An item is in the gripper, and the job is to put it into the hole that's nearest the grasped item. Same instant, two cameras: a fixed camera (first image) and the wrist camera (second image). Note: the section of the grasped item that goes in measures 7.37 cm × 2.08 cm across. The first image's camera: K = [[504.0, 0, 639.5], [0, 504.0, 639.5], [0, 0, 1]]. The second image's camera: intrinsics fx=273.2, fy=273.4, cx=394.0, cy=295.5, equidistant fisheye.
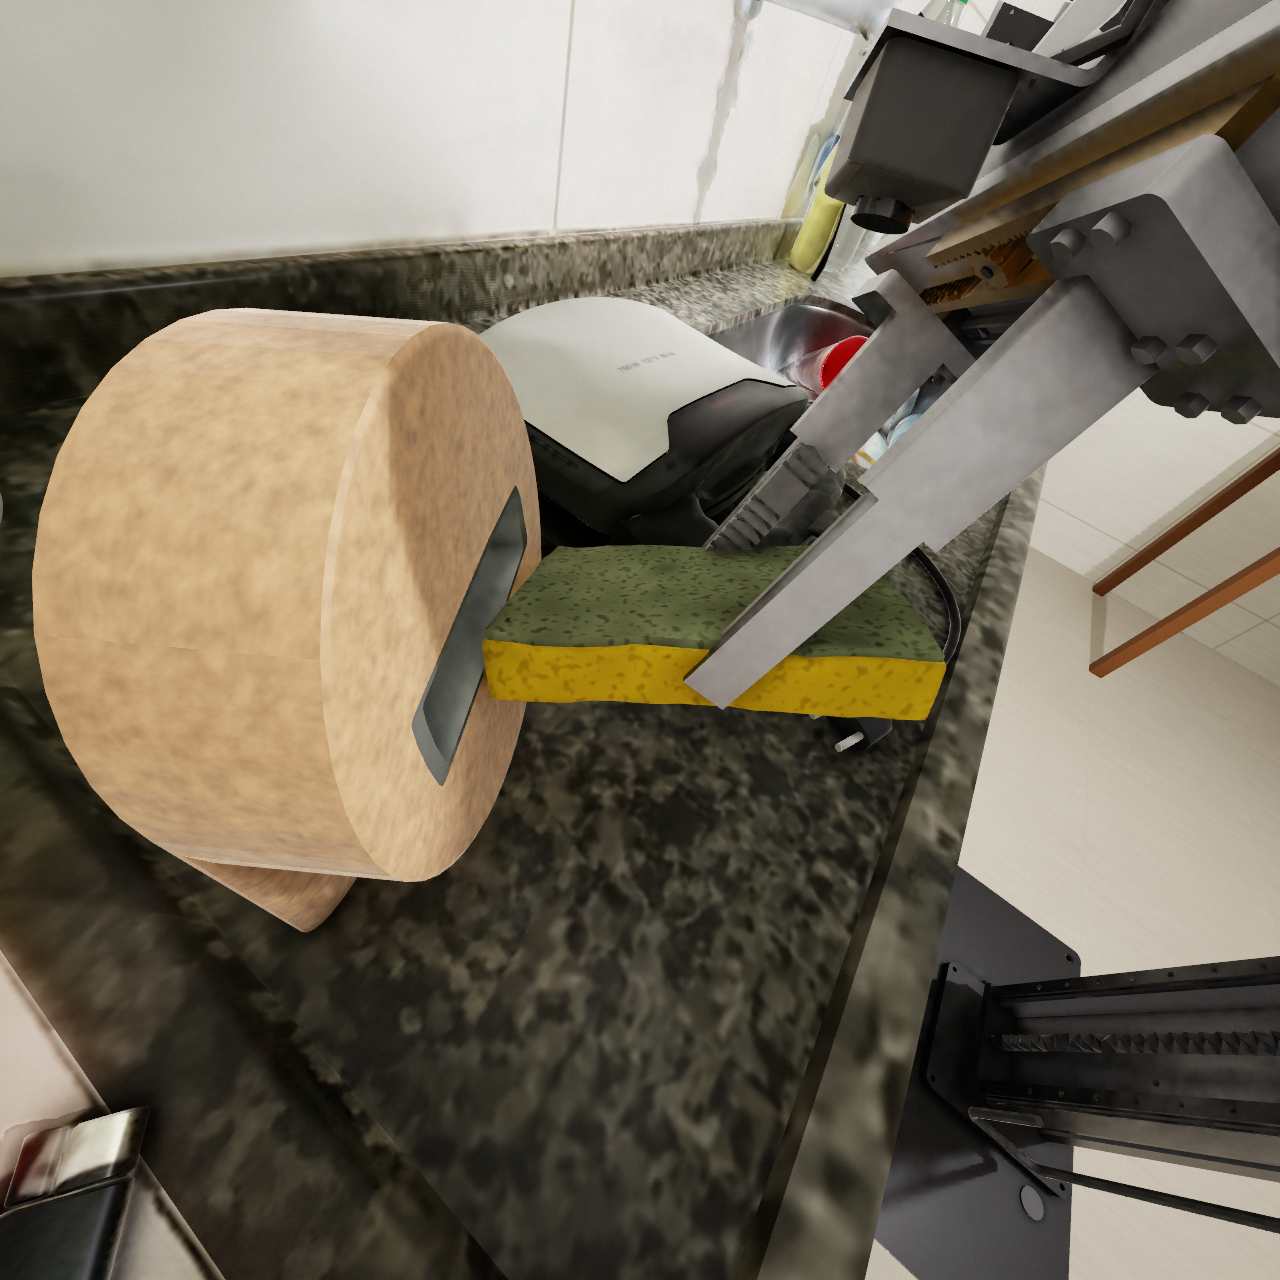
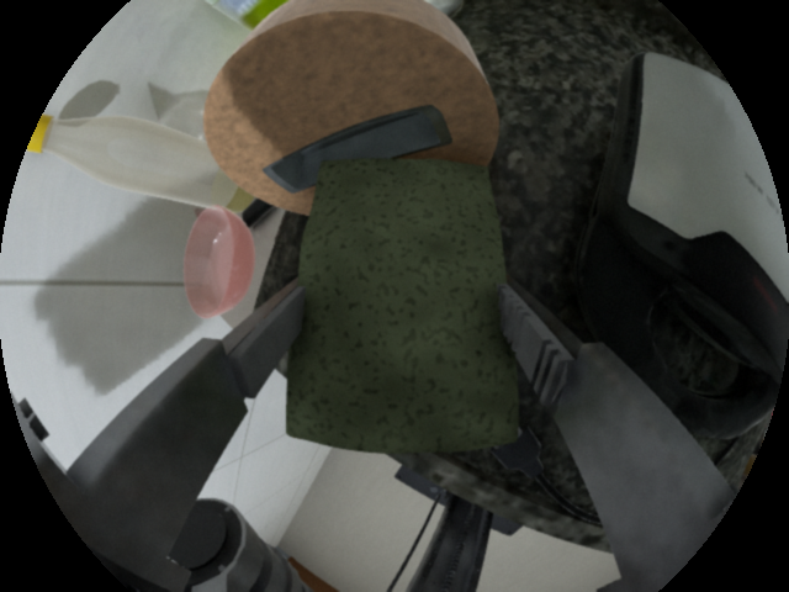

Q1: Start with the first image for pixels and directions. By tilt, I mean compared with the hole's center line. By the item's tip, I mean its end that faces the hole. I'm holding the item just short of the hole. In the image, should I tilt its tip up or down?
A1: Up

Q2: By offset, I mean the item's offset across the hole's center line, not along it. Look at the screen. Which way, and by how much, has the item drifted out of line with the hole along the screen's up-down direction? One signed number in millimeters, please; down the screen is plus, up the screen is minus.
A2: -2.2 mm

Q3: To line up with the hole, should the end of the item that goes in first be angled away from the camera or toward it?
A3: toward

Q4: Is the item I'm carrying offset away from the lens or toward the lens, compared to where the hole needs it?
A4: It's offset away from the lens.

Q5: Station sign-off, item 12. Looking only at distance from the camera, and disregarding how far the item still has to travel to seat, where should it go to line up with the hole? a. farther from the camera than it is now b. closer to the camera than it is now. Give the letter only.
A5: b

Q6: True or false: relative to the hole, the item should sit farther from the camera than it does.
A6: False
